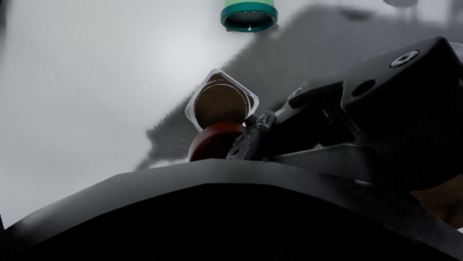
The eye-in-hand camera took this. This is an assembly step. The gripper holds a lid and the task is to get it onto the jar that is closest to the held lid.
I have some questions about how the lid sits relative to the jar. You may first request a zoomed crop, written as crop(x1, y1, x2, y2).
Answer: crop(150, 11, 400, 261)
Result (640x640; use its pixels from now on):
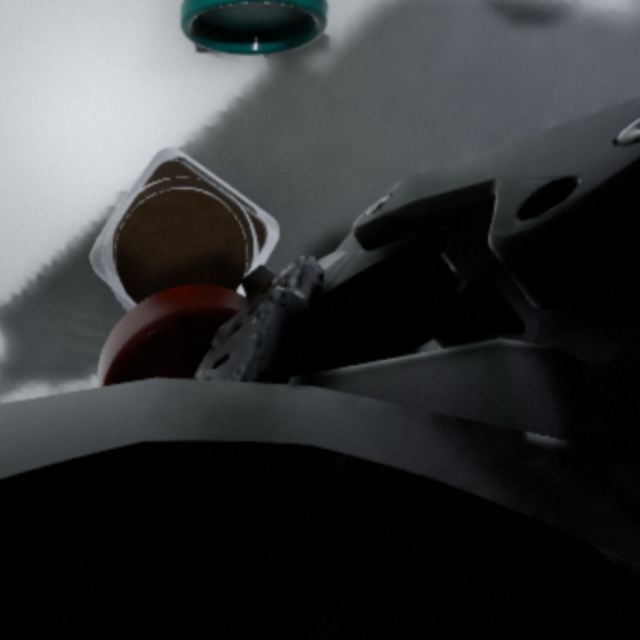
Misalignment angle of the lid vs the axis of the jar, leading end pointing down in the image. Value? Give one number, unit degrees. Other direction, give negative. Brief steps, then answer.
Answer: Leading end at (192, 372)
10 mm back along its center line: (199, 393)
If it were straight, that would be at (191, 386)
The difference has a component of 7.7 px down in the image
At about 4.35 px/mm, that's 7.7 / 4.35 = 1.8 mm
Its back end leans asin(1.8 / 10) = 10° that way, so its leading end points up in the image
Final answer: -10
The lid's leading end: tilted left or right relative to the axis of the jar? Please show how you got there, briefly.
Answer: Leading end at (192, 372)
10 mm back along its center line: (199, 393)
If it were straight, that would be at (191, 386)
The difference has a component of 7.9 px right
At about 4.54 px/mm, that's 7.9 / 4.54 = 1.7 mm
Its back end leans asin(1.7 / 10) = 10° that way, so its leading end points left
Final answer: left
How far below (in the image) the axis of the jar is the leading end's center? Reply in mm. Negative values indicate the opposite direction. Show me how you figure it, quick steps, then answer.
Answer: Leading end at (192, 372), jar at (181, 256)
Gap along the axis ≈ 11.2 mm
Pushed straight on, it lands at (193, 359)
Its miss has a component of 103.0 px down in the image
Scale that way ≈ 3.96 px/mm
Offset = 103.0 / 3.96 = 26.0 mm
Final answer: 26.0
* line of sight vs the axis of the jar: 7°
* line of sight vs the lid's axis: 29°
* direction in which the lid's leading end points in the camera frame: [-0.18, -0.36, 0.92]
